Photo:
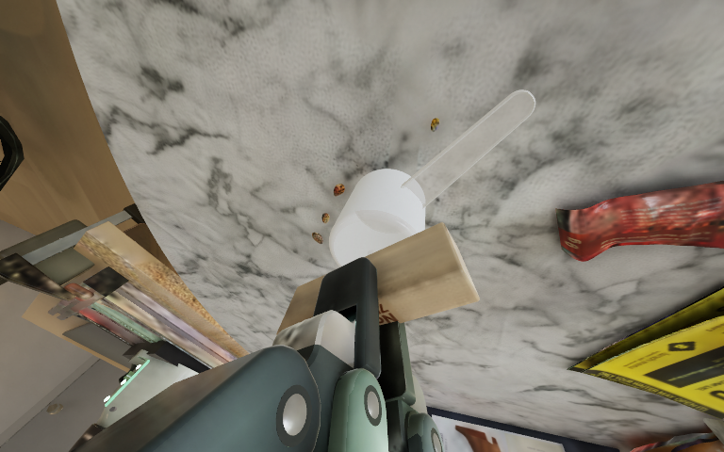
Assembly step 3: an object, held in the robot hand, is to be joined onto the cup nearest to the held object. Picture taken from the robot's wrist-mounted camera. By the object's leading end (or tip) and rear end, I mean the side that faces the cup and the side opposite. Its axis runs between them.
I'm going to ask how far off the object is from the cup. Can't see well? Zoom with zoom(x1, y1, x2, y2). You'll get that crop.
zoom(270, 100, 520, 350)
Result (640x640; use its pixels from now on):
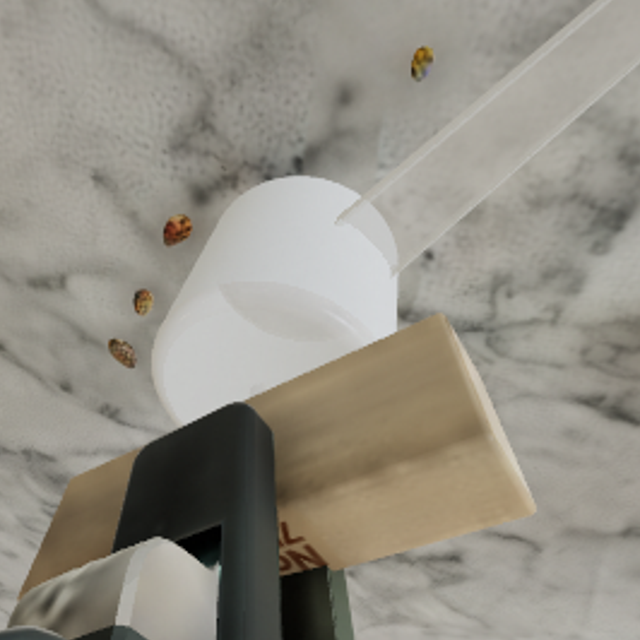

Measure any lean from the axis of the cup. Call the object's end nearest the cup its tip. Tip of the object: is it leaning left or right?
Left.

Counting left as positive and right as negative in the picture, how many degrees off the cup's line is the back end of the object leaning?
-7°

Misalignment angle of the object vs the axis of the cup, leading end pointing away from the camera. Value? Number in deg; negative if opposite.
4

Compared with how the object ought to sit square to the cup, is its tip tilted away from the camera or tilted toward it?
Away from the camera

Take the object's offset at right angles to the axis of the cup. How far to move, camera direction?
3.1 mm toward the camera.
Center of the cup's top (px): [263, 397]
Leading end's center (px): [250, 433]
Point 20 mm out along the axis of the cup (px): [238, 489]
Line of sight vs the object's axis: 45°
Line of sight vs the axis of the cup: 45°
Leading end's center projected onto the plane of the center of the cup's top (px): [257, 408]
